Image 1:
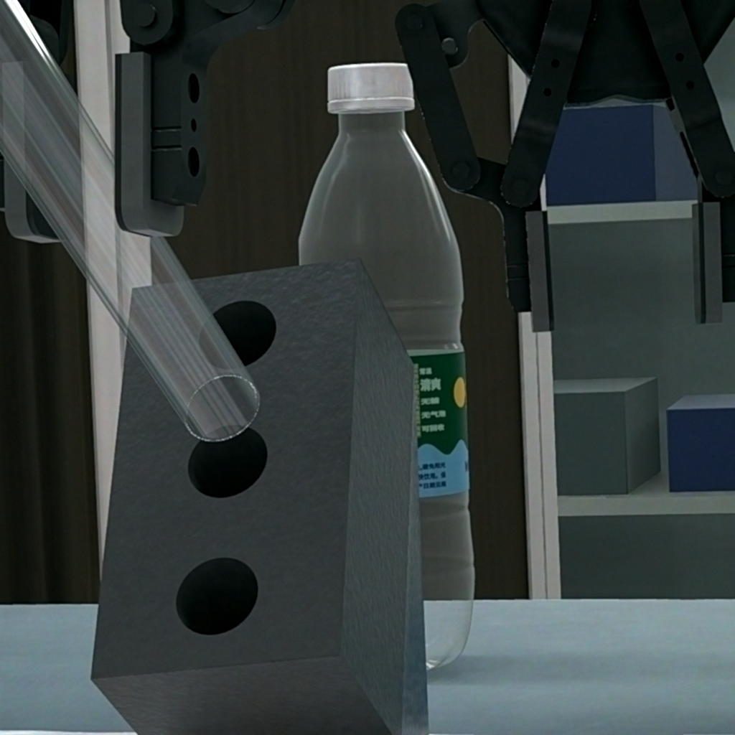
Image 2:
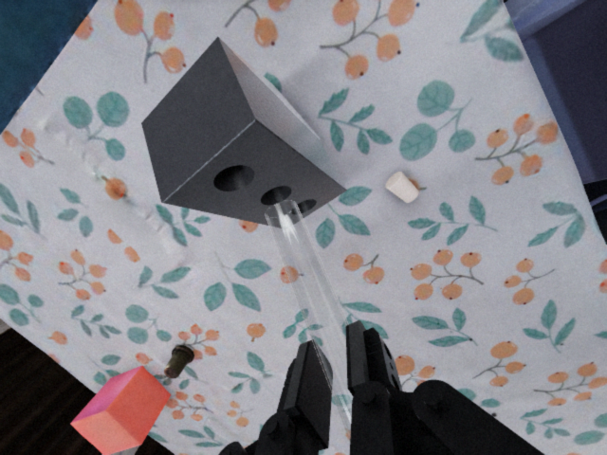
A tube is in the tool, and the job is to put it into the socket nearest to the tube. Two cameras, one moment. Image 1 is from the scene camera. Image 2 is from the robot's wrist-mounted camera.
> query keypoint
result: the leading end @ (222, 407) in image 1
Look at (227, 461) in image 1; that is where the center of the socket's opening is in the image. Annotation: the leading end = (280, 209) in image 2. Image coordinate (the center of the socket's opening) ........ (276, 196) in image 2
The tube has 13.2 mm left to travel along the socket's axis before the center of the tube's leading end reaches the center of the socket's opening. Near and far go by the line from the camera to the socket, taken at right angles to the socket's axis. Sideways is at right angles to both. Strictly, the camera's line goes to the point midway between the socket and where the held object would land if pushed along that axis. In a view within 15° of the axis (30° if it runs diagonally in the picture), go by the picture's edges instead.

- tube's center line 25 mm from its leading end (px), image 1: (186, 351)
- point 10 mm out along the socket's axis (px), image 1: (214, 440)
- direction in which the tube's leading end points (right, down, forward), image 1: [0.29, 0.54, 0.79]
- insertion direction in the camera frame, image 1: [0.28, 0.53, 0.80]
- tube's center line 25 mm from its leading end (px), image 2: (296, 247)
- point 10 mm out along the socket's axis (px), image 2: (282, 209)
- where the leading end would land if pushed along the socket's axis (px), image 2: (272, 190)
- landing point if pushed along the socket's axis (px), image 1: (239, 434)

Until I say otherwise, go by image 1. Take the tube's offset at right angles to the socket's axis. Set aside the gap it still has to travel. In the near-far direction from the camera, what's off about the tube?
It's too far from the camera.

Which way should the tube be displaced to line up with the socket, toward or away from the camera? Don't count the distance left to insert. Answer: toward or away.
toward

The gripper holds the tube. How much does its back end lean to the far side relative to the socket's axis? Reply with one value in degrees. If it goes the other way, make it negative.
1

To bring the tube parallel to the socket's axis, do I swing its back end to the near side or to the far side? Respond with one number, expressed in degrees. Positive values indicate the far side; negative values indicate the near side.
-1

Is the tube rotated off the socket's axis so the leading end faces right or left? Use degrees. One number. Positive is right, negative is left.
0
